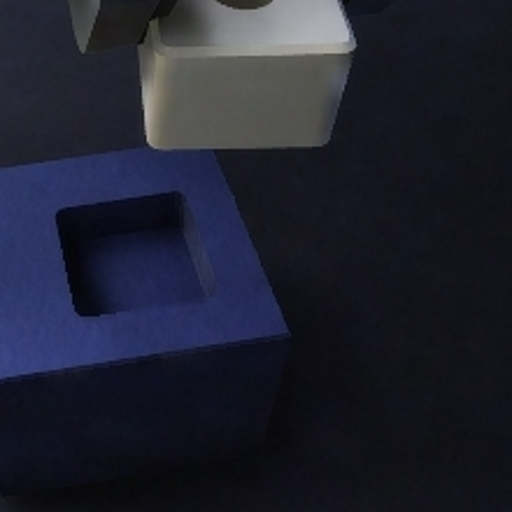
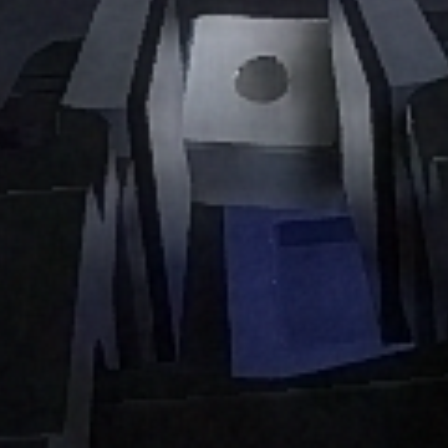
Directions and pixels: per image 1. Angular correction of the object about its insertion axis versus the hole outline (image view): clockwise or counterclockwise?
counterclockwise
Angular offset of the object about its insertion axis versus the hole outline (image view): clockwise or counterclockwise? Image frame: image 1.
clockwise
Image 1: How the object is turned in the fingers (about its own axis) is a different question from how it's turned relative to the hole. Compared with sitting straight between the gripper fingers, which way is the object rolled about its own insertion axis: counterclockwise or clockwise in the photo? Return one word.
clockwise
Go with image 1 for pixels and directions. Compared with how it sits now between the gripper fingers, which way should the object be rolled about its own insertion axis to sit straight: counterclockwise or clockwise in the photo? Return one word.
counterclockwise
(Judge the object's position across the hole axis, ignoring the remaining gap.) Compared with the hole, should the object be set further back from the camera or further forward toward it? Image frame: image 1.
Further back
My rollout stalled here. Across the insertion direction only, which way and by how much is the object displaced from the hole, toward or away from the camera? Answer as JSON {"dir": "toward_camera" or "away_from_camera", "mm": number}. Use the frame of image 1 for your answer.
{"dir": "toward_camera", "mm": 1}
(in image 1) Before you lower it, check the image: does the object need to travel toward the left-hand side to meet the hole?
Yes
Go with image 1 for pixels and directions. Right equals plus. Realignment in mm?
-9 mm
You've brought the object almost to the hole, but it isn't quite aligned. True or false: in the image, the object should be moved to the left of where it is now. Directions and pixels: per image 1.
True
